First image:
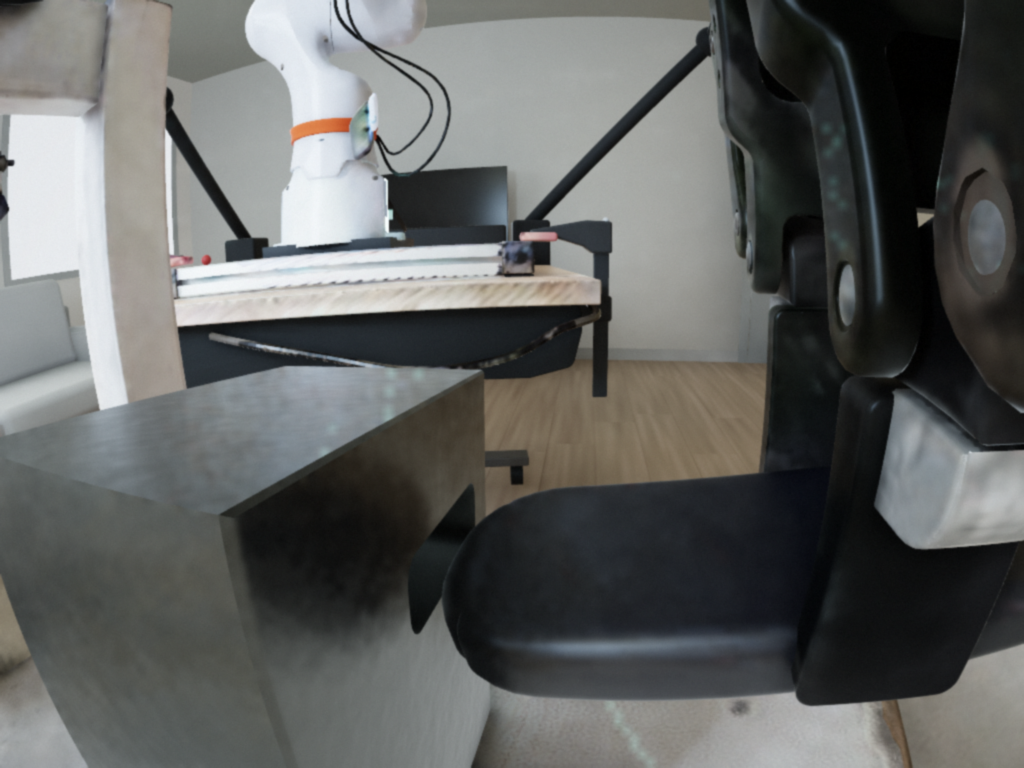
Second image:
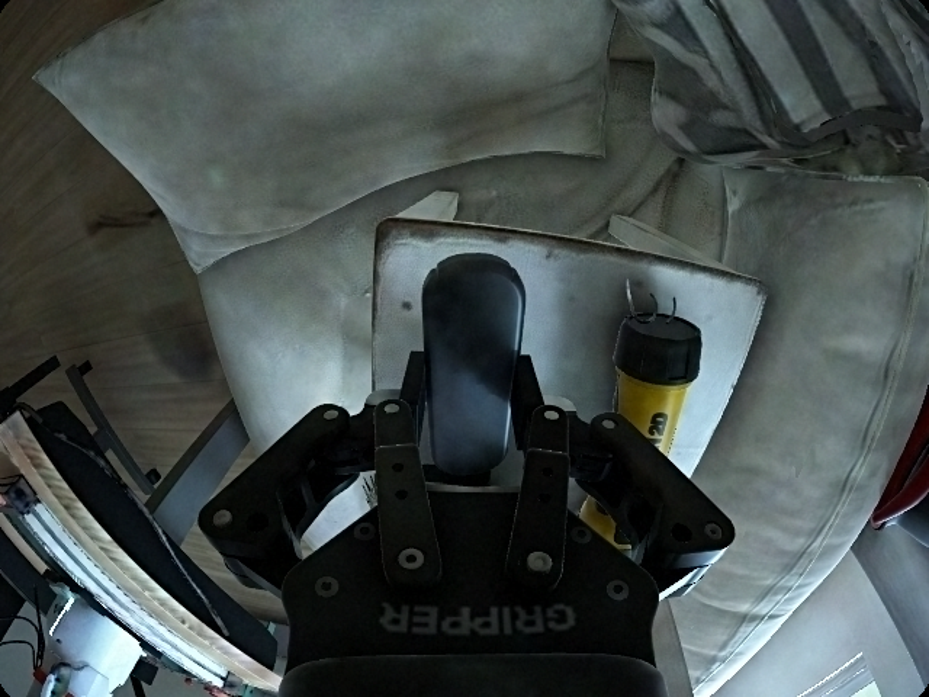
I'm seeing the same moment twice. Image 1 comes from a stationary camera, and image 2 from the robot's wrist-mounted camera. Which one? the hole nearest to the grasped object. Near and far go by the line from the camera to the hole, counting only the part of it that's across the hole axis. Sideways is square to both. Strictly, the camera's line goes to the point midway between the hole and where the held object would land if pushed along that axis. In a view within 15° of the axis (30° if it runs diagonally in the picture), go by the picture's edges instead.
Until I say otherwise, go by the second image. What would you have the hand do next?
Tilt the grasped object's rear end 4° left and 9° to the far side, pivoting on its leading end. Twist it 14° clockwise, as seen from its rear end. Move the grasped object 8.2 mm left and 0.8 mm to the far side. Then guide it straight in.
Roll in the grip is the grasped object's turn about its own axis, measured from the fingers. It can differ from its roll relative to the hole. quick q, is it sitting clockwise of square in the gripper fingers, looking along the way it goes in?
no
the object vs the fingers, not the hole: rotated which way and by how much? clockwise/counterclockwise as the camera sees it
counterclockwise, 7°
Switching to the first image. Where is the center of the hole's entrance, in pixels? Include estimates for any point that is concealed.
[448, 549]
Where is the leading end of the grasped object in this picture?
[458, 579]
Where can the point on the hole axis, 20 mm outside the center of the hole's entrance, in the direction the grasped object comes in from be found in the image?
[562, 559]
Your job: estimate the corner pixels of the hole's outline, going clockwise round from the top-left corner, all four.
[474, 477], [475, 538], [413, 644], [405, 565]
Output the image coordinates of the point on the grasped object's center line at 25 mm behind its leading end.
[614, 581]
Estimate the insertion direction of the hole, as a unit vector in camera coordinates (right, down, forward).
[-0.98, -0.03, 0.18]
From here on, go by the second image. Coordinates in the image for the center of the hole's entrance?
[453, 474]
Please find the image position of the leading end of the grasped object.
[468, 467]
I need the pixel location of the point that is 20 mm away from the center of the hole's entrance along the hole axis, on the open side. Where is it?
[449, 445]
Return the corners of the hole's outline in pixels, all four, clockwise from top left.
[420, 463], [491, 466], [489, 485], [414, 480]
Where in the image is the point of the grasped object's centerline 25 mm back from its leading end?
[469, 435]
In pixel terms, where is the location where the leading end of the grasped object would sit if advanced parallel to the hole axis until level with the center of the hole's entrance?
[469, 473]
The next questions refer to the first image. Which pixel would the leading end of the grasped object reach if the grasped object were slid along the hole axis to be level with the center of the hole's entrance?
[433, 576]
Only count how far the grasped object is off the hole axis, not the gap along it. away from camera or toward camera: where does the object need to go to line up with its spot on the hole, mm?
away from camera, 6.6 mm
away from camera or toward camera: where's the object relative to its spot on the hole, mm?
toward camera, 6.6 mm
